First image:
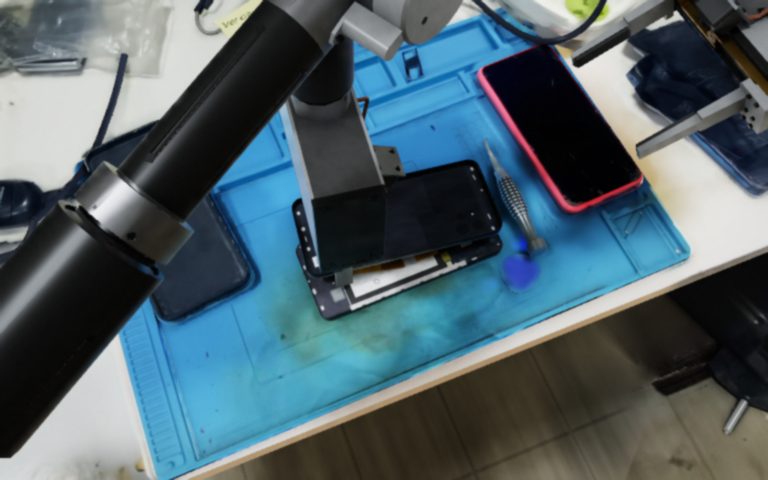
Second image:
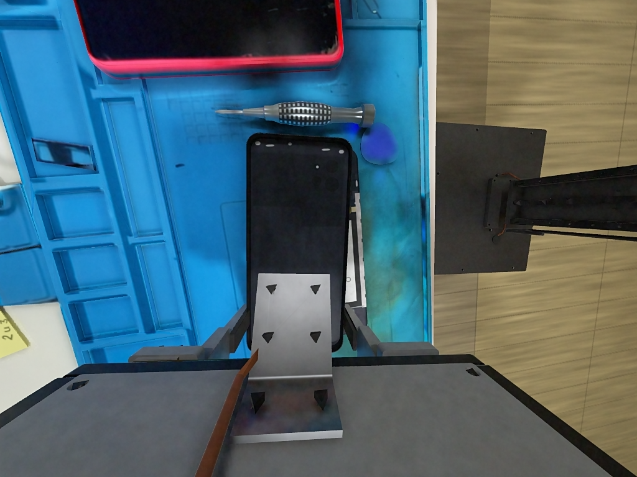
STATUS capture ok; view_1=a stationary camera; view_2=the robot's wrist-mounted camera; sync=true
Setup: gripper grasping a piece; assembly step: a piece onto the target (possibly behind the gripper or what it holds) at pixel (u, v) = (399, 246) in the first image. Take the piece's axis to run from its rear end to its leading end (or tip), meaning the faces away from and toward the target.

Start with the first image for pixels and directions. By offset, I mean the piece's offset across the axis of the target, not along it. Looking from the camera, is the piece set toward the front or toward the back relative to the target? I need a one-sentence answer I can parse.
It is set toward the back.
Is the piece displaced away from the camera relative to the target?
Yes
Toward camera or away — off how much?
20.2 mm away from the camera.
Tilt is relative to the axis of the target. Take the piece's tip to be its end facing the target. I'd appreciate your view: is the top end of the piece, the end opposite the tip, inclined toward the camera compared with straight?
No
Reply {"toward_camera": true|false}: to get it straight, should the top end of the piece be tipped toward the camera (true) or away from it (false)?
{"toward_camera": true}
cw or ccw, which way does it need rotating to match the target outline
ccw
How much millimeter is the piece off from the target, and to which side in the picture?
2.1 mm to the left
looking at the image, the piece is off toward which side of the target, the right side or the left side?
the left side
